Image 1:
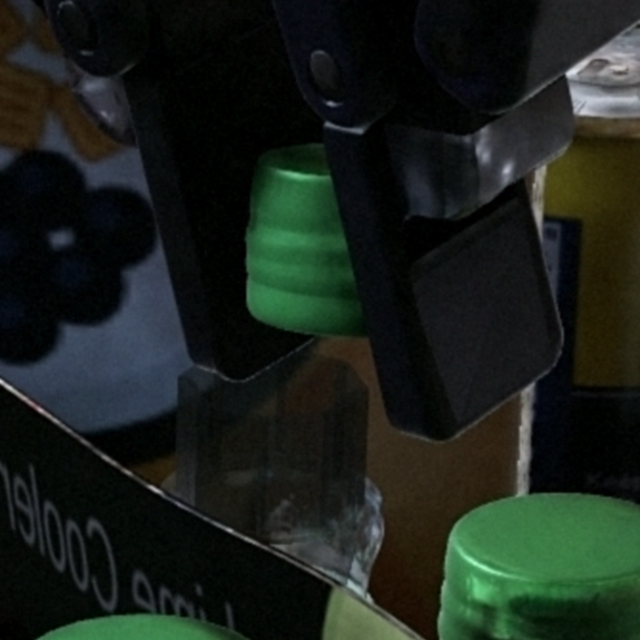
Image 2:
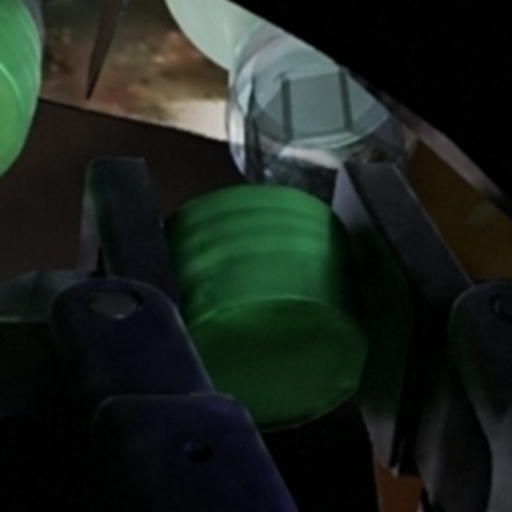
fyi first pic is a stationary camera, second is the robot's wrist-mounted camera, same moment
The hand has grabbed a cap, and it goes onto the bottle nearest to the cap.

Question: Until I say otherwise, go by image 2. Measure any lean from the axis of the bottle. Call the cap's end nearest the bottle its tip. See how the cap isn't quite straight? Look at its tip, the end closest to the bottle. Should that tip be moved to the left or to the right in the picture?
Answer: Right

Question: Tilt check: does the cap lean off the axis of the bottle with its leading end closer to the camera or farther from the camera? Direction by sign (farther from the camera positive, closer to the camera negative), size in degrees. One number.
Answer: -10

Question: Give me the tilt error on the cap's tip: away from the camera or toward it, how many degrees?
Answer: Toward the camera, 10°

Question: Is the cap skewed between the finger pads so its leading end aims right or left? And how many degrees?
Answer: left, 1°

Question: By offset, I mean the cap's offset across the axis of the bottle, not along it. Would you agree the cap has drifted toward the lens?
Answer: No

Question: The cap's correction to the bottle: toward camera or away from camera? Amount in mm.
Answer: Toward camera, 1.2 mm.

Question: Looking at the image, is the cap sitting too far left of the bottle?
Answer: Yes

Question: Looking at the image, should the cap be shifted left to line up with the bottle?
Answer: No
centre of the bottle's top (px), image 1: [273, 382]
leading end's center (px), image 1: [363, 317]
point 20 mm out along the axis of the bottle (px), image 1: [277, 214]
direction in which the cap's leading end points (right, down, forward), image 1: [-0.04, 0.98, 0.20]
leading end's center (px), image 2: [243, 256]
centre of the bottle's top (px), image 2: [329, 192]
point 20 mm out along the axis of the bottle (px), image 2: [340, 296]
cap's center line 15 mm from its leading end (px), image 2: [261, 353]
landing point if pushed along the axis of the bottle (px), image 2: [242, 206]
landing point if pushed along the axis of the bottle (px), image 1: [360, 403]
